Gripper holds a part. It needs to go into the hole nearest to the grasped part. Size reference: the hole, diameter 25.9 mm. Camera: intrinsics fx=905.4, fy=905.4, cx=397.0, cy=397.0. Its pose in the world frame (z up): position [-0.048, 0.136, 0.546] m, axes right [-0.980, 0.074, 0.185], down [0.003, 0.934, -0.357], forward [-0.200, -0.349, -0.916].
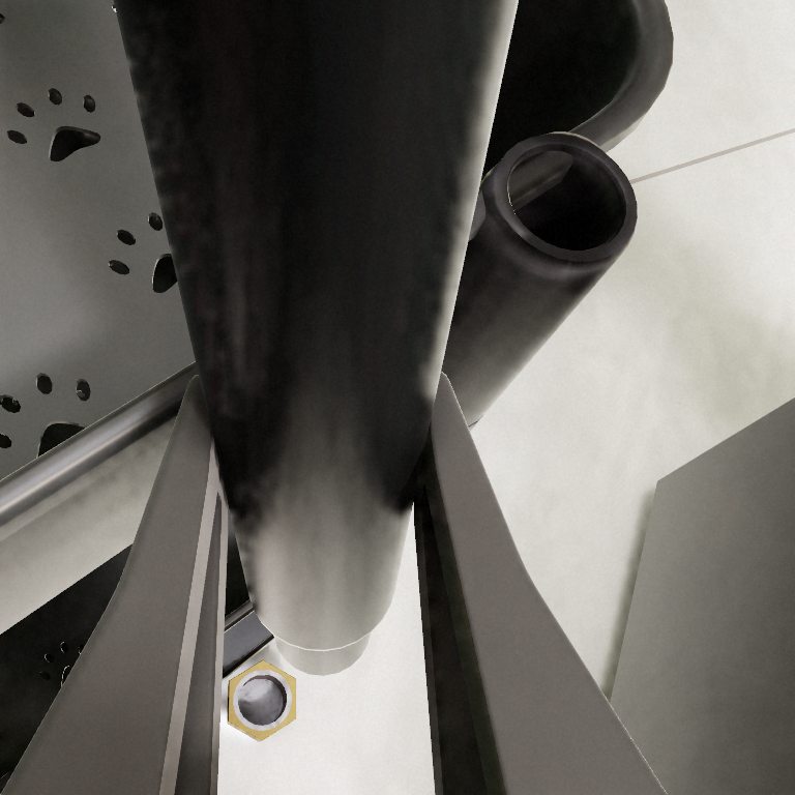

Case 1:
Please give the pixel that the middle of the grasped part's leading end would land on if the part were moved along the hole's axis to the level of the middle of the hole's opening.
[259, 699]
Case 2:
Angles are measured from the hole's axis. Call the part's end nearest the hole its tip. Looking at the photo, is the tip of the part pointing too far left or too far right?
It's pointing too far right.
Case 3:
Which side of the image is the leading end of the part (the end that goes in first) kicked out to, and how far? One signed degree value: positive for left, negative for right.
-7°
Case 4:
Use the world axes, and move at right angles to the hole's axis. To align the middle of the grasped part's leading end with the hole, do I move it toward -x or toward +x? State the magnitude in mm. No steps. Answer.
-x, 2 mm
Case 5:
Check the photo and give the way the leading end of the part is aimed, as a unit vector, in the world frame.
[-0.10, 0.17, -0.98]
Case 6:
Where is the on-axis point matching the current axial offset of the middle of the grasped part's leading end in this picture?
[330, 628]
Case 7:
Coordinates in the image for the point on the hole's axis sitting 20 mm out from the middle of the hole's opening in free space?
[264, 697]
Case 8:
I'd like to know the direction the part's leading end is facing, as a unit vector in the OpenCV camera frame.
[-0.07, 0.50, 0.86]
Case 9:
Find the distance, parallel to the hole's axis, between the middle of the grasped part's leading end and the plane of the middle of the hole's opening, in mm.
Can't tell exactly when looking along the axis: roughly 287 to 339 mm. A side view would settle it.
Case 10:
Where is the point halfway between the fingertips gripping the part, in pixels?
[319, 388]
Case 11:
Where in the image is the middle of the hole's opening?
[262, 699]
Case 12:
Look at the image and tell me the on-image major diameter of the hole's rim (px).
51 px
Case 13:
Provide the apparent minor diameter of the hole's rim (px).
48 px
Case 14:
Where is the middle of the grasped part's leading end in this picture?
[322, 627]
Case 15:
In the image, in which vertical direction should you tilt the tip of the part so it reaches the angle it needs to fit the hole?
Up
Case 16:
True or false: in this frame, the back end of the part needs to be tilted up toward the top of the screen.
False
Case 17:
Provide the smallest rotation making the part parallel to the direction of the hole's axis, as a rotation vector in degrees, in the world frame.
[-10, -6, 0]
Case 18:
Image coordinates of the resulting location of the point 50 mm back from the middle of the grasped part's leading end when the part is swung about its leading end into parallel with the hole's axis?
[354, 591]
